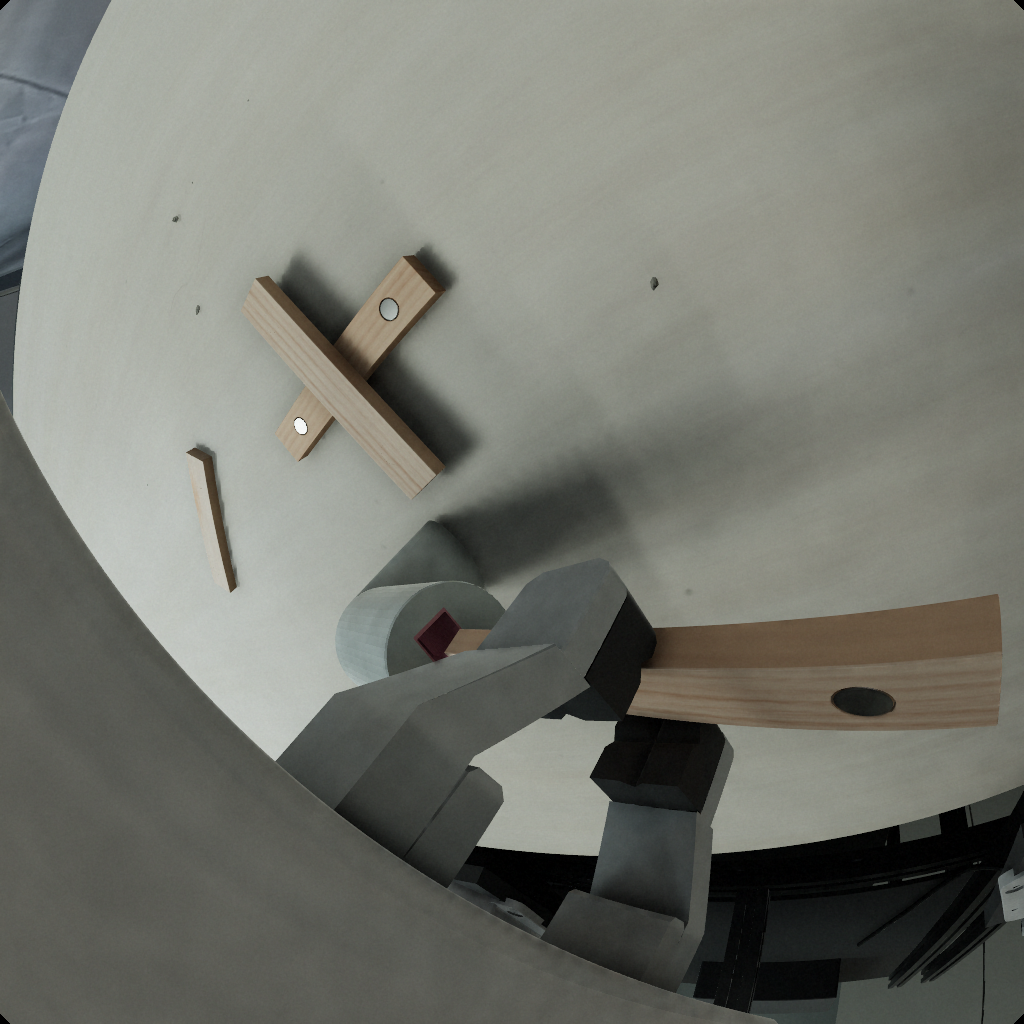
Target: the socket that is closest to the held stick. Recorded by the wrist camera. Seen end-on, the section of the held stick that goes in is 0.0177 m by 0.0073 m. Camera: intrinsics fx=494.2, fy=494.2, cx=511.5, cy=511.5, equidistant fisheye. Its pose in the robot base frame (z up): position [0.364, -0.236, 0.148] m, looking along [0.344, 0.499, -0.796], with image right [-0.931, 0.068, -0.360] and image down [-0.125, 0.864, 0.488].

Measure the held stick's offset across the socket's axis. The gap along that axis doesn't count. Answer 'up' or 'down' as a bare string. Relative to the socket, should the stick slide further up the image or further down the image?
up
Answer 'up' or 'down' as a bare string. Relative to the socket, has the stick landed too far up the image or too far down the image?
down
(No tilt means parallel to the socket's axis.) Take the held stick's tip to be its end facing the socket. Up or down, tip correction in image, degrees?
Up 2°
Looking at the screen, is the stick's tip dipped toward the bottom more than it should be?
Yes
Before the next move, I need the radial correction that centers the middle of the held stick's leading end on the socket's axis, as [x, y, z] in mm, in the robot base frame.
[1.2, -1.4, 0.5]
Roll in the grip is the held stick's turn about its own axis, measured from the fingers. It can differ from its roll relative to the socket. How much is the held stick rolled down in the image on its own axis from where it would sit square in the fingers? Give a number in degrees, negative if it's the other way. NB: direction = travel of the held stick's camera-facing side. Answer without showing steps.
8
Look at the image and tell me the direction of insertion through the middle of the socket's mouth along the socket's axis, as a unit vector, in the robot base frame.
[0.77, 0.51, -0.37]
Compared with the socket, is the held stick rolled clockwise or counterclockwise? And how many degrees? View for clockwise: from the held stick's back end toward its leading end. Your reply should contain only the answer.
Counterclockwise, 9°
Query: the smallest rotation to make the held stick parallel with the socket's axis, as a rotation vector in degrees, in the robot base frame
[-1, 2, 0]
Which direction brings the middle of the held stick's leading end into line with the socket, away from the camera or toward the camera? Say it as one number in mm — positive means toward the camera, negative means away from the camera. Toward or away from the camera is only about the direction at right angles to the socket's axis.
2
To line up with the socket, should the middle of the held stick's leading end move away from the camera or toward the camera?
Toward
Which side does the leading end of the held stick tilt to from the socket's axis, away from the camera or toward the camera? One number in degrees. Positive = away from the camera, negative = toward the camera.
-1
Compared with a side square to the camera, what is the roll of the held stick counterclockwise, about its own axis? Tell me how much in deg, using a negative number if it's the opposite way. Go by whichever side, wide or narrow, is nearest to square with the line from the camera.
-29
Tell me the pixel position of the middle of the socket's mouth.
(456, 654)
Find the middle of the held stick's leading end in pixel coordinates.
(476, 661)
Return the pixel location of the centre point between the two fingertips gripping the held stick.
(647, 660)
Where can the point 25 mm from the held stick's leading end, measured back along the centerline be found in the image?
(540, 668)
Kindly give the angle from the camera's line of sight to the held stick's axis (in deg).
31°
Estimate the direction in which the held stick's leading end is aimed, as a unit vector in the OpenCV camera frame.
[-0.58, 0.19, 0.79]
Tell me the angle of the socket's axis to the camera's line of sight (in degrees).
28°
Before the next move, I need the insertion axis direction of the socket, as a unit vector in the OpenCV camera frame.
[-0.55, 0.16, 0.82]
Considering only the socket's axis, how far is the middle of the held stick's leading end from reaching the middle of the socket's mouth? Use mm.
8 mm
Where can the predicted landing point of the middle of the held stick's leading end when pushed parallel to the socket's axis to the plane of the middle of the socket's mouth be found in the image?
(461, 658)
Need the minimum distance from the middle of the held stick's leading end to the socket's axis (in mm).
2 mm
